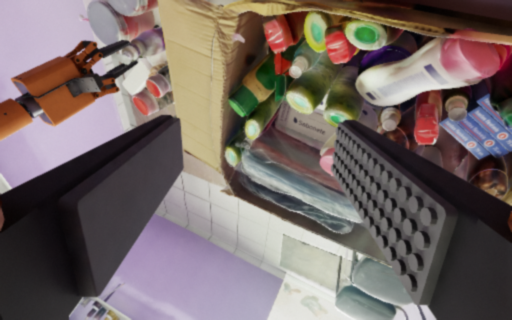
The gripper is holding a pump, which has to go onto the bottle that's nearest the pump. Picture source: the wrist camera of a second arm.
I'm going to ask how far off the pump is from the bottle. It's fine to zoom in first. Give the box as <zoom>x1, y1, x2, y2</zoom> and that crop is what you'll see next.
<zoom>90, 0, 190, 100</zoom>
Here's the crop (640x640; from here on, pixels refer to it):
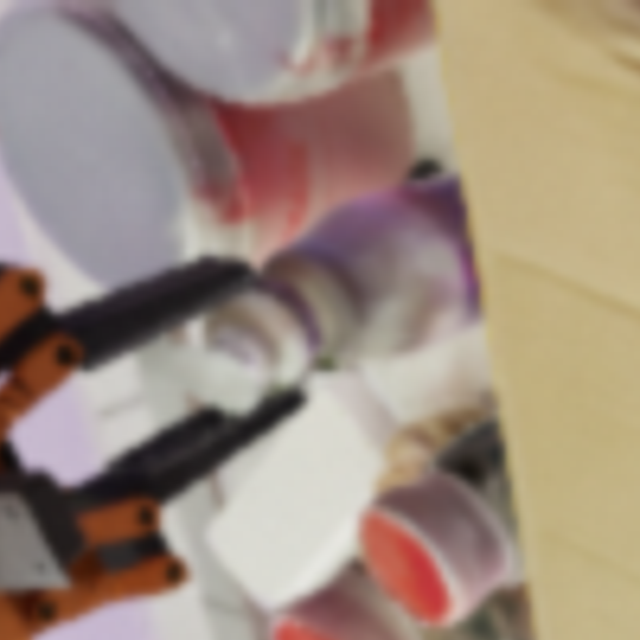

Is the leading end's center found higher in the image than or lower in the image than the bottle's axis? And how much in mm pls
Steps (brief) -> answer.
Leading end at [259, 335], bottle at [278, 325]
Gap along the axis ≈ 8.0 mm
Pushed straight on, it lands at [278, 327]
Its miss has a component of 2.2 px down in the image
Scale that way ≈ 3.59 px/mm
Offset = 2.2 / 3.59 = 0.6 mm
Answer: Lower, 0.6 mm

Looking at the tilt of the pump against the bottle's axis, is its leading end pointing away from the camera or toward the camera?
Away

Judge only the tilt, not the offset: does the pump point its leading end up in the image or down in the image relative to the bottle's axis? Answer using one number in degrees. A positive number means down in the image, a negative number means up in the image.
-14
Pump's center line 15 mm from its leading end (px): [239, 358]
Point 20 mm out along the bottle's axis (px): [230, 345]
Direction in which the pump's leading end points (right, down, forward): [0.11, -0.72, 0.68]
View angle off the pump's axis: 39°
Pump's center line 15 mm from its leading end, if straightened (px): [223, 350]
